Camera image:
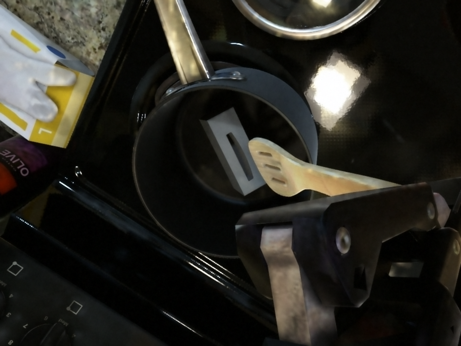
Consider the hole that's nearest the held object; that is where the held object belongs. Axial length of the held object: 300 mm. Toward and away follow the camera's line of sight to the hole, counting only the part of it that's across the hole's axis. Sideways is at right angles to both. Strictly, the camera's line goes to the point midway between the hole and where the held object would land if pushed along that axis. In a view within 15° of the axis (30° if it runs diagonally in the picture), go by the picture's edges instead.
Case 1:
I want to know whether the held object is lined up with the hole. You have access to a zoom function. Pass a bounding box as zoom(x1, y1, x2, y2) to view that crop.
zoom(200, 110, 360, 270)
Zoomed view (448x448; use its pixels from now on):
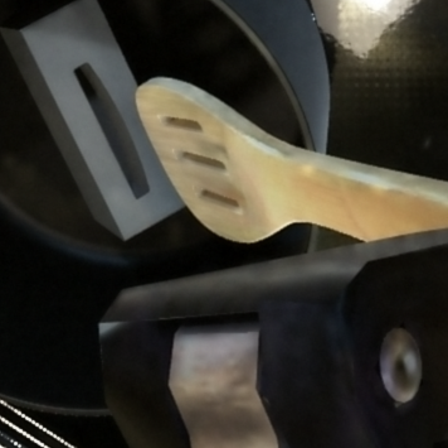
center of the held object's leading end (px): (159, 144)
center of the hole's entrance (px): (115, 130)
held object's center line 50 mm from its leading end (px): (208, 161)
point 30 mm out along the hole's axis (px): (139, 140)
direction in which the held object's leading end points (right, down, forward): [-0.25, -0.13, 0.96]
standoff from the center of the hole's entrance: 10.4 mm
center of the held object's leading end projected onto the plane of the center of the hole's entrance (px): (150, 141)
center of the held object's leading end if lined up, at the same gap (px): (123, 133)
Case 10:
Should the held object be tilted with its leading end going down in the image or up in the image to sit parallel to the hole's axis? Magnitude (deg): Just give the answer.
up, 1°
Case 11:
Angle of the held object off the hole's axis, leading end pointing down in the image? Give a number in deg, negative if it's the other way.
1
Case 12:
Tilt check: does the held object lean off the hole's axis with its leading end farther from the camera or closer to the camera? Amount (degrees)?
farther, 1°
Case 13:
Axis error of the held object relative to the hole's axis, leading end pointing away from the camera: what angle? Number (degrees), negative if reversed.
1
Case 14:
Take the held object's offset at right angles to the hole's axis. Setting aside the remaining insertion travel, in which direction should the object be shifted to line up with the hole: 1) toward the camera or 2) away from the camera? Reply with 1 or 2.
1
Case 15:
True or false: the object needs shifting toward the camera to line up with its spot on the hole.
True
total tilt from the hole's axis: 1°
